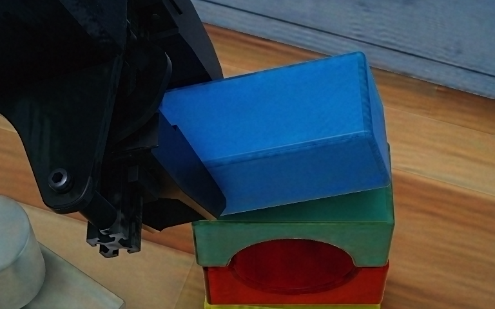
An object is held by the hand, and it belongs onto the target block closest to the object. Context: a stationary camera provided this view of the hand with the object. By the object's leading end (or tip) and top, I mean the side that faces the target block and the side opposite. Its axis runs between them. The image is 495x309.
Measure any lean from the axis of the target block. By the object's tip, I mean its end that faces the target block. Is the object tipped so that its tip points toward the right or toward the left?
Its tip points toward the right.
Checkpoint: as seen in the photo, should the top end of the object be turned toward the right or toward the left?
right
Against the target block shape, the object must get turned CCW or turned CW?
CW
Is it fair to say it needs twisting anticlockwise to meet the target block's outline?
No
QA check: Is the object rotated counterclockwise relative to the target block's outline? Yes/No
Yes
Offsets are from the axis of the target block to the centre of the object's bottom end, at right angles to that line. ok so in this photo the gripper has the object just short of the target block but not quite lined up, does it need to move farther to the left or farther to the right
farther to the right
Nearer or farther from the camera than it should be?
nearer
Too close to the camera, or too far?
Too close.
